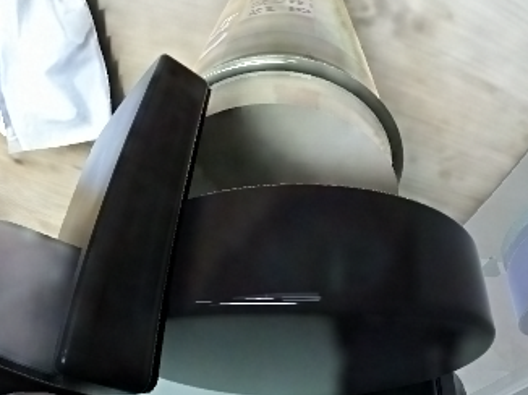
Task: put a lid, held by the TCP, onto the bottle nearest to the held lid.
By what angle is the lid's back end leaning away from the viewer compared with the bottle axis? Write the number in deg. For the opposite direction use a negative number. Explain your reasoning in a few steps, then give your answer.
Leading end at (298, 294)
10 mm back along its center line: (298, 363)
If it were straight, that would be at (298, 360)
The difference has a component of 3.9 px away from the viewer
At about 2.72 px/mm, that's 3.9 / 2.72 = 1.4 mm
Its back end leans asin(1.4 / 10) = 8° that way, so its leading end points toward the viewer
=> 8

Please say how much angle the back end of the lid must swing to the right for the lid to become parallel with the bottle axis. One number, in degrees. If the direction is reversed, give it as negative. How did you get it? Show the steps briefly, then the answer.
Leading end at (298, 294)
10 mm back along its center line: (298, 363)
If it were straight, that would be at (298, 360)
The difference has a component of 0.5 px to the right
At about 7.86 px/mm, that's 0.5 / 7.86 = 0.1 mm
Its back end leans asin(0.1 / 10) = 1° that way, so its leading end points to the left
=> -1

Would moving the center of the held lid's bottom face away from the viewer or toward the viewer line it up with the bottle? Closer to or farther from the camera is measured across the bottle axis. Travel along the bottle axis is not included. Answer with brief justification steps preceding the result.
Leading end at (298, 294), bottle at (274, 210)
Gap along the axis ≈ 19.8 mm
Pushed straight on, it lands at (298, 195)
Its miss has a component of 16.2 px toward the viewer
Scale that way ≈ 3.94 px/mm
Offset = 16.2 / 3.94 = 4.1 mm
=> Away
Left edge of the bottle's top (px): (154, 206)
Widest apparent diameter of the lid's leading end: 360 px
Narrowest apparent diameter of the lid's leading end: 159 px
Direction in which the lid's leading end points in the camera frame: [0.01, -0.76, 0.65]
